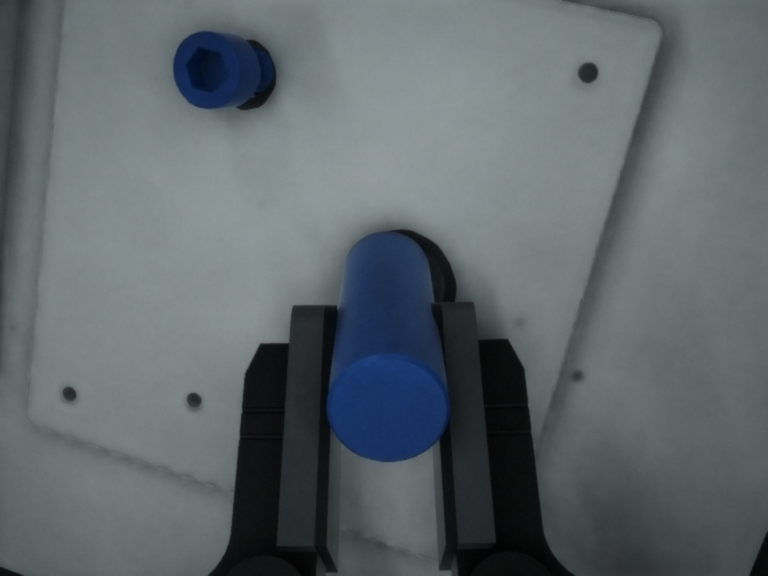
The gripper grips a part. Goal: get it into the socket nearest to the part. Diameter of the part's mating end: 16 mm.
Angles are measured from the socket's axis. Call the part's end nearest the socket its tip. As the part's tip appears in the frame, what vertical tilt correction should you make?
Tip tilted down
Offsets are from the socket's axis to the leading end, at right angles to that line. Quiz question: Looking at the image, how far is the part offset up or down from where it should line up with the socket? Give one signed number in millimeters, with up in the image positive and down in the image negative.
+3.5 mm
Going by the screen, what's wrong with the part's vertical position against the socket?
It's high
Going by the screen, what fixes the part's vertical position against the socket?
Bring it lower
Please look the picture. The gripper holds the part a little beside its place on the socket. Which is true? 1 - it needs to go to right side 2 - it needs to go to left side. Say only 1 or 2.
1
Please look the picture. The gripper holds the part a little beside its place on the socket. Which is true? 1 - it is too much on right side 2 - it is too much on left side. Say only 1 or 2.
2
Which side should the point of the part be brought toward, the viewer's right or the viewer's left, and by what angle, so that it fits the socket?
The viewer's right, 13.3°
